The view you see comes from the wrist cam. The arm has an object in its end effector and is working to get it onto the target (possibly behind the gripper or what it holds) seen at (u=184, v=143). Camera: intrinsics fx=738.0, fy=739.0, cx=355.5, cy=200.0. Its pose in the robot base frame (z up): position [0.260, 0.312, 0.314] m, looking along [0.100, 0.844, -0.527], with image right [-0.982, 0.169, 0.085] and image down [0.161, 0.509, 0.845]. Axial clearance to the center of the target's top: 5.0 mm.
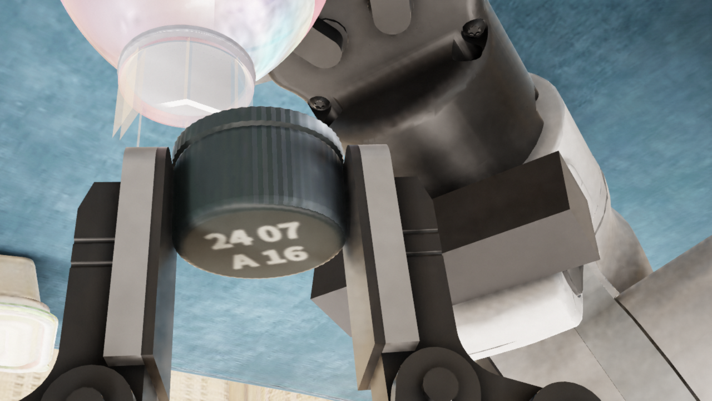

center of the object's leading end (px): (258, 156)
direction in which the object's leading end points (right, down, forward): [-0.09, -0.87, 0.48]
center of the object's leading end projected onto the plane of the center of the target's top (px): (258, 134)

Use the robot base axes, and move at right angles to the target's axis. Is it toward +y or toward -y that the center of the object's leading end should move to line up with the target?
-y

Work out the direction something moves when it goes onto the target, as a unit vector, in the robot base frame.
[0.00, 0.00, -1.00]

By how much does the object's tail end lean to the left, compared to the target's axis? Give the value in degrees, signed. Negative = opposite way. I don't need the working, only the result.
-1

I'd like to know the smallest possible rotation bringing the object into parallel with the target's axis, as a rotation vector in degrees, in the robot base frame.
[3, 0, 0]

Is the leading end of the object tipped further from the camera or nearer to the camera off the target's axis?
nearer

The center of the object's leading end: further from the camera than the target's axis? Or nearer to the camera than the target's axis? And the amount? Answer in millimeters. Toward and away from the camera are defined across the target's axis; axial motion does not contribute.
nearer, 3.5 mm

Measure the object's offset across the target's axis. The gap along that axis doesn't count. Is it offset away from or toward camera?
Toward
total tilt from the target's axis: 3 deg
